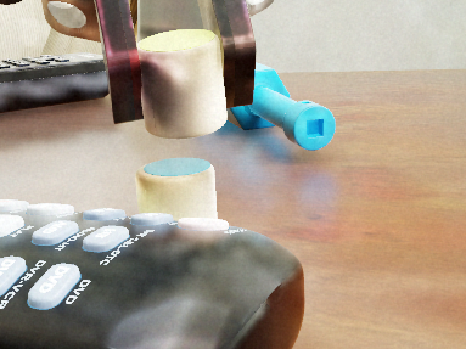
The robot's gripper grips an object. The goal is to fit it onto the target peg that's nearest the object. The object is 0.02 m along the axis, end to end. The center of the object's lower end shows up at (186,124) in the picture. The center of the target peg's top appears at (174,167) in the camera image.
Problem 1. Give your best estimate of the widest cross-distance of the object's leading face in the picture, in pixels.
82 px
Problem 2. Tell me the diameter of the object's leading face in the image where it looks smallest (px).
29 px
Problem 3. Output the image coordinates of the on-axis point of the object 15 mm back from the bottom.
(178,60)
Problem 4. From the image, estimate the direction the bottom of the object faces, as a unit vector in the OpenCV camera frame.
[0.11, 0.88, 0.46]
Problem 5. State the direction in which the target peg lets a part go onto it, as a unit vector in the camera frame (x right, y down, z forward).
[0.07, 0.95, 0.32]
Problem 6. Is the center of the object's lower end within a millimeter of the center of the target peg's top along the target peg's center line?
no
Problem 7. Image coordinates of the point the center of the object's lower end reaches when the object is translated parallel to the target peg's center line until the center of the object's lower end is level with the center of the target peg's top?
(189,167)
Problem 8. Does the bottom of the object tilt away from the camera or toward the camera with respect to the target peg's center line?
away
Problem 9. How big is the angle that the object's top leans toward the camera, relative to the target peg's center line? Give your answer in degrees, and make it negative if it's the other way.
9
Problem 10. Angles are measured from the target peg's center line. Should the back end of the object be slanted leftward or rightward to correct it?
It should be slanted rightward.
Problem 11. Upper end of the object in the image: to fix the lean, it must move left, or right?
right
